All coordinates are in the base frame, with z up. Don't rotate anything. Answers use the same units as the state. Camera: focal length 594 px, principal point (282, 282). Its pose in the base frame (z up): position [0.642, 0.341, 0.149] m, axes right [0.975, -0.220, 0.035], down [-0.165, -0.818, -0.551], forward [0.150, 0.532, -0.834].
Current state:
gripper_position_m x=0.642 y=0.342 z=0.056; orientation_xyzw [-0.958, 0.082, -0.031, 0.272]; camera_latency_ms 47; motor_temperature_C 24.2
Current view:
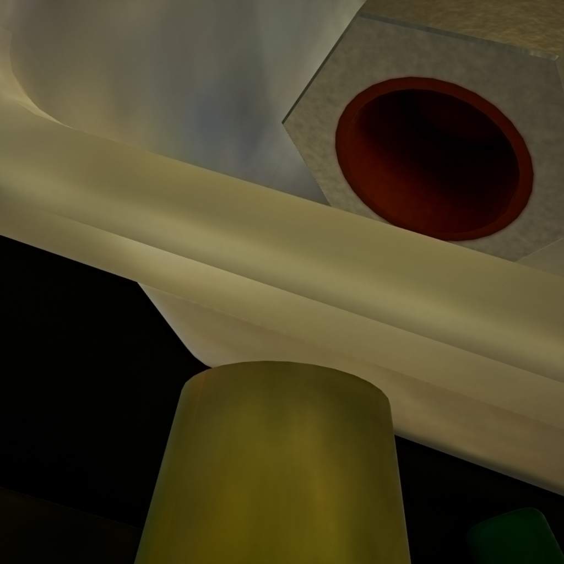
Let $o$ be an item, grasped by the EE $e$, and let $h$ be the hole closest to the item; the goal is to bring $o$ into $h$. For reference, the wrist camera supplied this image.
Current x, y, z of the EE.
x=0.642 y=0.342 z=0.056
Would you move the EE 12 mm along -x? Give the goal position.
x=0.630 y=0.342 z=0.056
